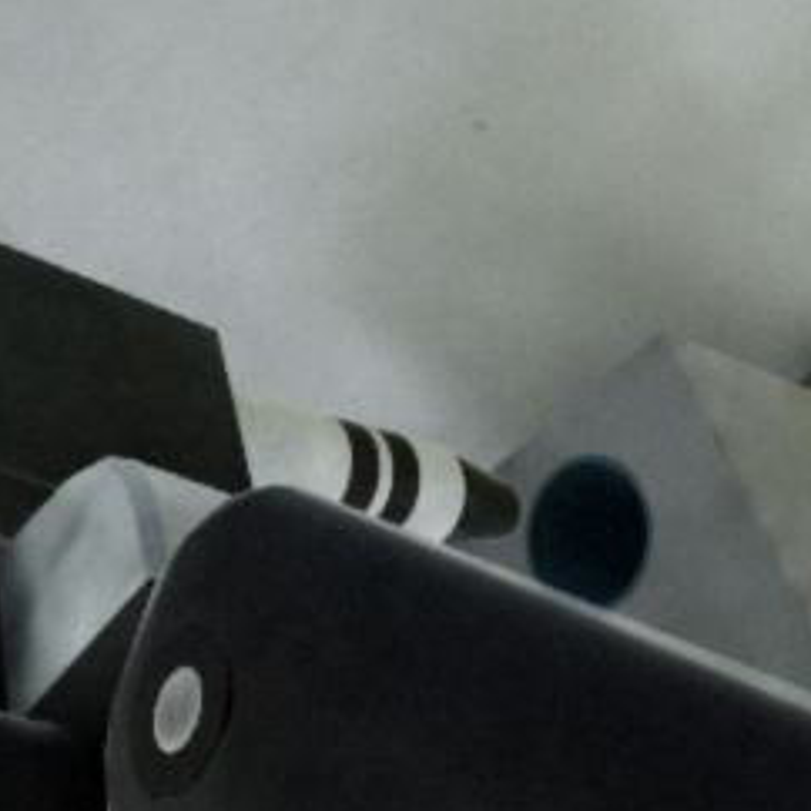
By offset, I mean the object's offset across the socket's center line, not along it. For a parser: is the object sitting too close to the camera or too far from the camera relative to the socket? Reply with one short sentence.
It is too close to the camera.
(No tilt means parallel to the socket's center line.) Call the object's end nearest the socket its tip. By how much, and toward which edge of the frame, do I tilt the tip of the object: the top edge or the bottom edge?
2° toward the bottom edge
